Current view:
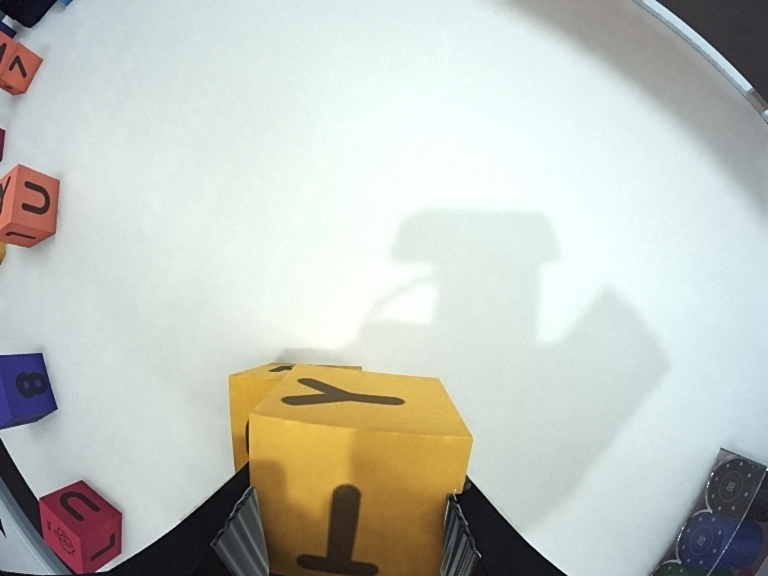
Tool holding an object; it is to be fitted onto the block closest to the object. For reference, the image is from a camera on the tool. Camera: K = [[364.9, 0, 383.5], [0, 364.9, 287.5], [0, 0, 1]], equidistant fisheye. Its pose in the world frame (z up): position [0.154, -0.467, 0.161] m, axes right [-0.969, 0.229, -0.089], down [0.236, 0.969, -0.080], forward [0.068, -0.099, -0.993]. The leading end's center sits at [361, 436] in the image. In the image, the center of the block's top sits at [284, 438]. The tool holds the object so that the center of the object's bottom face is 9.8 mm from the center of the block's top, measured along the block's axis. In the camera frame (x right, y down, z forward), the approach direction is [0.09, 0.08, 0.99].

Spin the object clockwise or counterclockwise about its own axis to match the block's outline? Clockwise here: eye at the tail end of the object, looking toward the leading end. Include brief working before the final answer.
Across its leading end, its midline runs from [293, 427] to [429, 441]
Matched to the block, that would run from [293, 433] to [430, 435]
So it's rolled about 6° clockwise
Answer: counterclockwise

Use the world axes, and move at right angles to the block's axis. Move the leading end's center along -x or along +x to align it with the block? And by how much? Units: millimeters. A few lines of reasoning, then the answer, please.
Move right ≈ -33.2 mm, along [-0.97, 0.23, 0.00]
Move toward the bottom of the picture ≈ 6.8 mm, along [0.23, 0.97, 0.00]
x: -33.2 × -0.97 + 6.8 × 0.23 = 33.8 mm
Answer: 33.8 mm +x

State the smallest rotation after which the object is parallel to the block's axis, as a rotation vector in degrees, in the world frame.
[7, 4, 0]

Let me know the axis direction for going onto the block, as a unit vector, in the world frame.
[0.00, 0.00, -1.00]

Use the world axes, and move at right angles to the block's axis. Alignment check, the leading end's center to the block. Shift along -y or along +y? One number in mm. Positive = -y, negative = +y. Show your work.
Move right ≈ -33.2 mm, along [-0.97, 0.23, 0.00]
Move toward the bottom of the picture ≈ 6.8 mm, along [0.23, 0.97, 0.00]
y: -33.2 × 0.23 + 6.8 × 0.97 = -1.0 mm
Answer: 1.0

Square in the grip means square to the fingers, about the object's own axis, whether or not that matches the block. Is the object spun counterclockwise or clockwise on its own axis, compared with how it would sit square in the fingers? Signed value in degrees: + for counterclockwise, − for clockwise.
-6

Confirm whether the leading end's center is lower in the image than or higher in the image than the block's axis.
higher

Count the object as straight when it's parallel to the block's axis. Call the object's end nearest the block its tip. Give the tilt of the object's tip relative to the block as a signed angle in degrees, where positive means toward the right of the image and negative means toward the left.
-6°

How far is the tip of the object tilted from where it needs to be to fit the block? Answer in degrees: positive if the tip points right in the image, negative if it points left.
-6°

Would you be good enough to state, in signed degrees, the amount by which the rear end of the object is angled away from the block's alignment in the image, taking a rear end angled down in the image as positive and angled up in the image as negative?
+6°

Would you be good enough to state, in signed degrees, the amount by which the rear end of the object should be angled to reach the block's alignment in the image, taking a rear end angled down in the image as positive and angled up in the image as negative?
-6°

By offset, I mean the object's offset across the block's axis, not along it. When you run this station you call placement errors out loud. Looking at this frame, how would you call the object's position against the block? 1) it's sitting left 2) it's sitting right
2

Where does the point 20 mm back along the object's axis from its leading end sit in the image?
[358, 462]

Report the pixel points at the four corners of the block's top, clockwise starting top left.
[227, 374], [343, 382], [345, 498], [235, 483]

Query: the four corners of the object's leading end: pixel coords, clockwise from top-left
[297, 362], [439, 377], [420, 496], [292, 483]

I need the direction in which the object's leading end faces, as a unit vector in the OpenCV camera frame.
[-0.01, -0.03, 1.00]

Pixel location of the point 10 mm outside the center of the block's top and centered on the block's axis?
[275, 446]

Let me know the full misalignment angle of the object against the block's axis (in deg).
8
